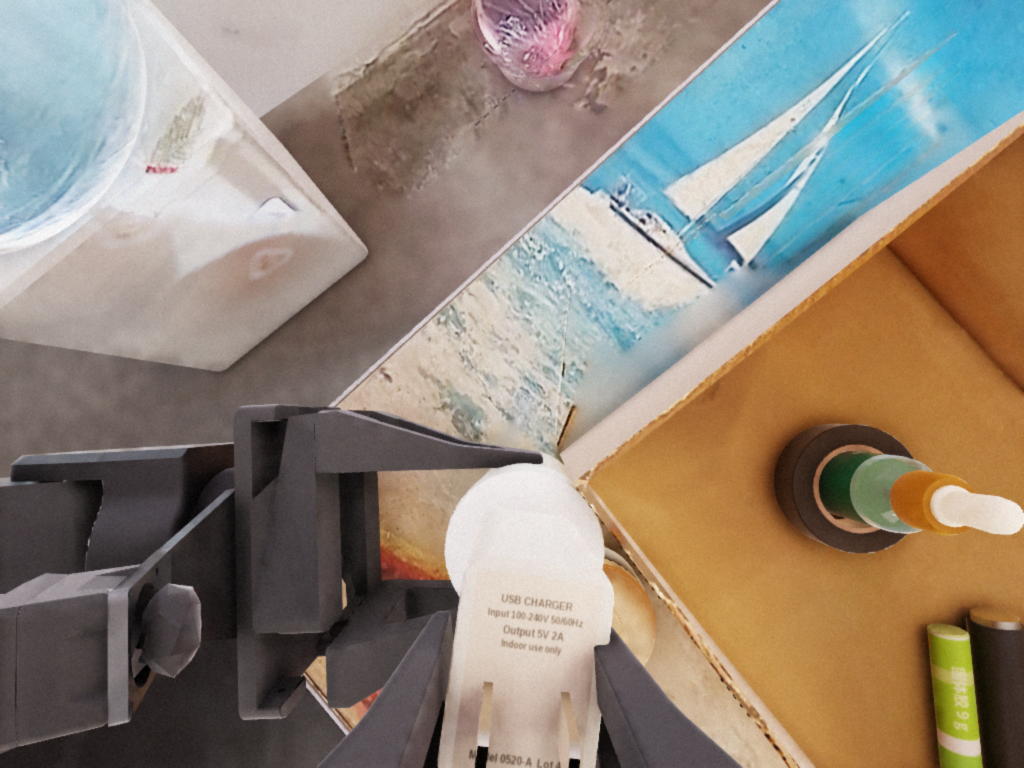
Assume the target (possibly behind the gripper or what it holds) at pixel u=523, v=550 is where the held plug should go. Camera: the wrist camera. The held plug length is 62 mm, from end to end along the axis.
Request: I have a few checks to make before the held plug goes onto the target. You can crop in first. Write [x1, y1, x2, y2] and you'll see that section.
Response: [270, 298, 740, 768]
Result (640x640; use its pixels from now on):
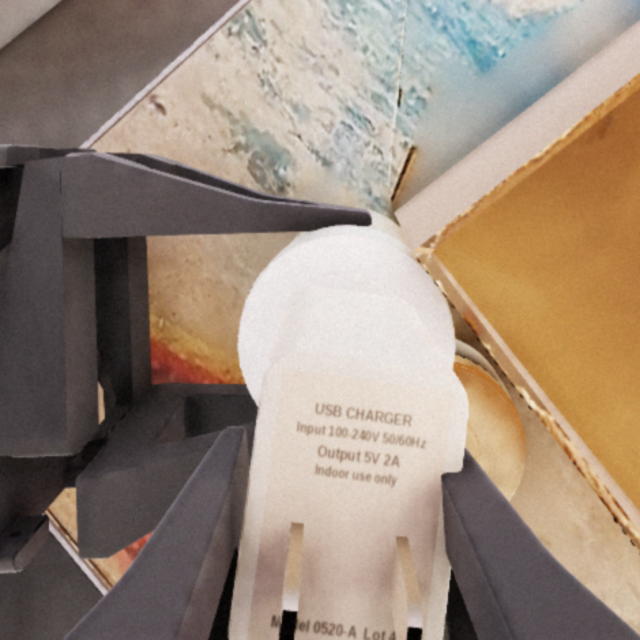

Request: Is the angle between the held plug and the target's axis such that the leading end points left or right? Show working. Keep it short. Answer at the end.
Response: Leading end at (340, 393)
50 mm back along its center line: (351, 531)
If it were straight, that would be at (327, 533)
The difference has a component of 24.0 px right
At about 8.44 px/mm, that's 24.0 / 8.44 = 2.8 mm
Its back end leans asin(2.8 / 50) = 3° that way, so its leading end points left
Final answer: Left

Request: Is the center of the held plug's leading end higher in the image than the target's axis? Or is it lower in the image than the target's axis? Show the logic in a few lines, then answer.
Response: Leading end at (340, 393), target at (345, 344)
Gap along the axis ≈ 27.3 mm
Pushed straight on, it lands at (344, 354)
Its miss has a component of 10.2 px toward the bottom of the picture
Scale that way ≈ 4.41 px/mm
Offset = 10.2 / 4.41 = 2.3 mm
Final answer: Lower

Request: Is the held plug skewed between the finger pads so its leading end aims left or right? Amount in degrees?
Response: 0°

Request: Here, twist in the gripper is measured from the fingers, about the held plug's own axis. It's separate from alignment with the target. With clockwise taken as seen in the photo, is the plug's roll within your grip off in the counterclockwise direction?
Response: No

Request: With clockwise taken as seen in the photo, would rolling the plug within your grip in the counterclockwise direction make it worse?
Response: No

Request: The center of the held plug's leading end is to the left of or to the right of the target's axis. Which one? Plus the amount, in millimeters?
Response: 0.3 mm left

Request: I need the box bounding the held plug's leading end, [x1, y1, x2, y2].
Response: [259, 281, 420, 507]

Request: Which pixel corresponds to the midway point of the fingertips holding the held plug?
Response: (334, 455)

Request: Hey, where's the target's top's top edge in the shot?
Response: (345, 234)

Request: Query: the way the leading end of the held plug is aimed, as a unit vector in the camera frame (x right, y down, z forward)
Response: [-0.01, 0.08, 1.00]

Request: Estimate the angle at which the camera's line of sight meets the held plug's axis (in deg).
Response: 18

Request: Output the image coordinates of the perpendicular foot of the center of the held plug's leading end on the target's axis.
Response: (341, 380)
